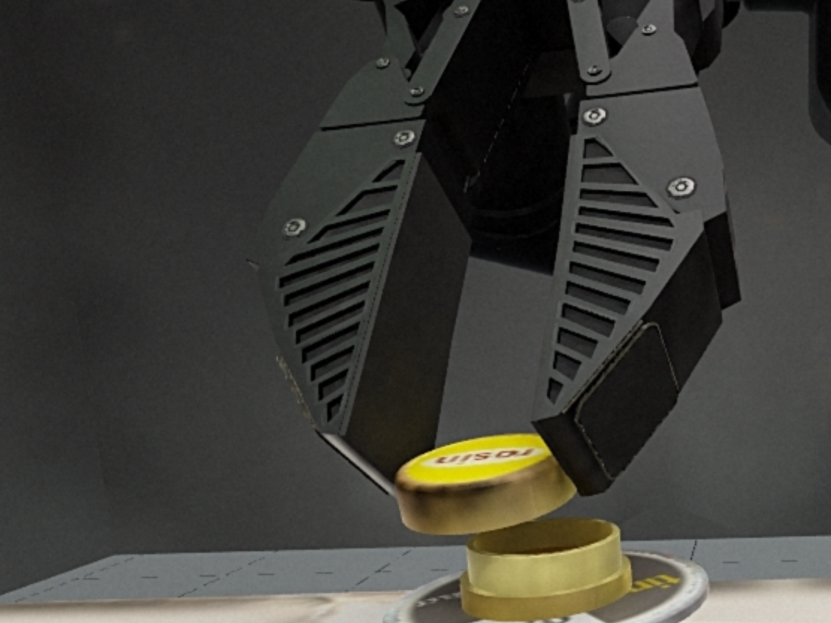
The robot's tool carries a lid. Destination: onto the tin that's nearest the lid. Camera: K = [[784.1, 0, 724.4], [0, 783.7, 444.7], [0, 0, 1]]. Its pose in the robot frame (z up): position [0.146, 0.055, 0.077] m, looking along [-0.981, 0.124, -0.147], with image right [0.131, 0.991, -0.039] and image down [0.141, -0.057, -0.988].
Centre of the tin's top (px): (544,534)
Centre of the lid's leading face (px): (492,499)
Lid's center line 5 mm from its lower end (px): (486,472)
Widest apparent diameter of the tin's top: 153 px
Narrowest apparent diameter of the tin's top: 37 px
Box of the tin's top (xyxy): [466, 516, 619, 556]
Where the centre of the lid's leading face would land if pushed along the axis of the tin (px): (495,538)

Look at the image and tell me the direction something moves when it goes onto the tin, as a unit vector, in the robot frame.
[0.00, 0.00, -1.00]

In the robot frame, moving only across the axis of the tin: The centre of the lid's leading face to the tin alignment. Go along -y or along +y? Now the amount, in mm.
+y, 8 mm

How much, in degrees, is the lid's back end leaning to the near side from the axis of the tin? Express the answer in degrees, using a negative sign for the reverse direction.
+7.7

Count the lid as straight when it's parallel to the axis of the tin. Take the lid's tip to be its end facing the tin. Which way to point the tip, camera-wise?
Toward the camera.

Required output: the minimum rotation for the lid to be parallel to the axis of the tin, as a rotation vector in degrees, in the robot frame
[-5, -8, 0]

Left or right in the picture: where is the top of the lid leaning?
Left

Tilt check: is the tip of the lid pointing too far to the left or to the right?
right
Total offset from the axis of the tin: 8 mm
